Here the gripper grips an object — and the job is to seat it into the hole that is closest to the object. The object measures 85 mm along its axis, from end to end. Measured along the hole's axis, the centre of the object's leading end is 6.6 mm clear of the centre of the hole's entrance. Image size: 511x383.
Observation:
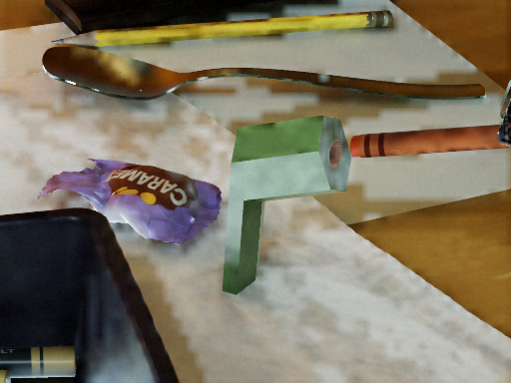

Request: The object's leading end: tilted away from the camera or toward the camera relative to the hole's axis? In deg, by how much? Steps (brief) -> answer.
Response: If it were straight, the object would be seen about 68° from end-on
It's seen about 80° from end-on
Its tail end leans 80 - 68 = 12° away from the camera, so its leading end points toward the camera
Answer: Toward, 12°
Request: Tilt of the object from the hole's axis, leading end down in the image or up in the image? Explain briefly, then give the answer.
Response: Leading end at (352, 146)
30 mm back along its center line: (437, 140)
If it were straight, that would be at (433, 135)
The difference has a component of 5.2 px down in the image
At about 2.91 px/mm, that's 5.2 / 2.91 = 1.8 mm
Its tail end leans asin(1.8 / 30) = 3° that way, so its leading end points up in the image
Answer: Up
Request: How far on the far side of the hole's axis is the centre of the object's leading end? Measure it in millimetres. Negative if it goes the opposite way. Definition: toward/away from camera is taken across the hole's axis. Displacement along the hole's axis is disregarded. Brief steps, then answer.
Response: Leading end at (352, 146), hole at (335, 153)
Gap along the axis ≈ 6.6 mm
Pushed straight in, it lands at (335, 148)
Its miss has a component of 0.3 px away from the camera
Scale that way ≈ 1.08 px/mm
Offset = 0.3 / 1.08 = 0.3 mm
Answer: 0.3
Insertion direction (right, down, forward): [-0.89, 0.11, 0.43]
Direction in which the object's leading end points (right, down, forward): [-0.97, 0.06, 0.24]
